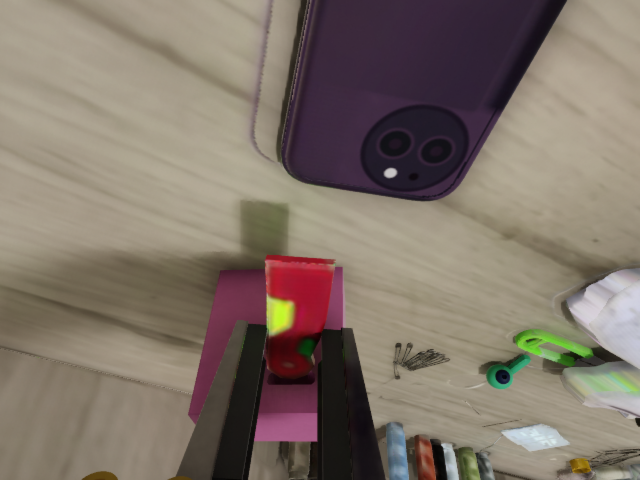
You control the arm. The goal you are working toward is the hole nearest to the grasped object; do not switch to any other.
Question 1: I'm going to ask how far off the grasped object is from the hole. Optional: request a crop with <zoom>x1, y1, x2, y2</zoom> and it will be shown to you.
<zoom>180, 260, 350, 430</zoom>
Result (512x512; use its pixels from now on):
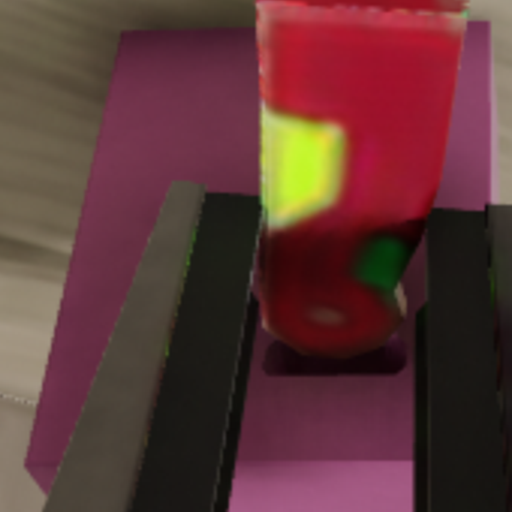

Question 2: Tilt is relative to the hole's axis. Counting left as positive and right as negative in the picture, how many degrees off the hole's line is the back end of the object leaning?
-11°

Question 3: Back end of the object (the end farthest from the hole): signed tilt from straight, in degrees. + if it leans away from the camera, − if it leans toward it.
2°

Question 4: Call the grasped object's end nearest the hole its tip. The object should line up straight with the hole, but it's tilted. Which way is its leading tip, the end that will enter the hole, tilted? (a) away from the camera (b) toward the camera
b

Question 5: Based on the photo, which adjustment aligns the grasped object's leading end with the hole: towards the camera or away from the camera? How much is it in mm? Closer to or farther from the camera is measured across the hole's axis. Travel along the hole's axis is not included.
away, 1.6 mm

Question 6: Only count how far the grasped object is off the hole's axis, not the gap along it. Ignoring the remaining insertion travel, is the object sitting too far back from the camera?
No.

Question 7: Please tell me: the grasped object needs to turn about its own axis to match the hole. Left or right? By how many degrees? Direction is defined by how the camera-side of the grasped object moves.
left, 2°

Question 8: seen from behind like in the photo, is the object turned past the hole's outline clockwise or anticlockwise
anticlockwise

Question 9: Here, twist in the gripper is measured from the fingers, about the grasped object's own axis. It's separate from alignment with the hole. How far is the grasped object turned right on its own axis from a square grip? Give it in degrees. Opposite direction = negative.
+2
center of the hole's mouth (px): (335, 357)
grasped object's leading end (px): (329, 347)
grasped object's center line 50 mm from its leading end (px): (349, 124)
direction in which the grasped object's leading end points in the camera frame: [-0.09, 0.74, 0.67]
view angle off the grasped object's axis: 31°

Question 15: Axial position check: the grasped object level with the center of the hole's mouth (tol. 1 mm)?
no
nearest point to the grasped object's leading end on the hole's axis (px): (329, 337)
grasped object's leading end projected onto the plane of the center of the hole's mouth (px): (334, 367)
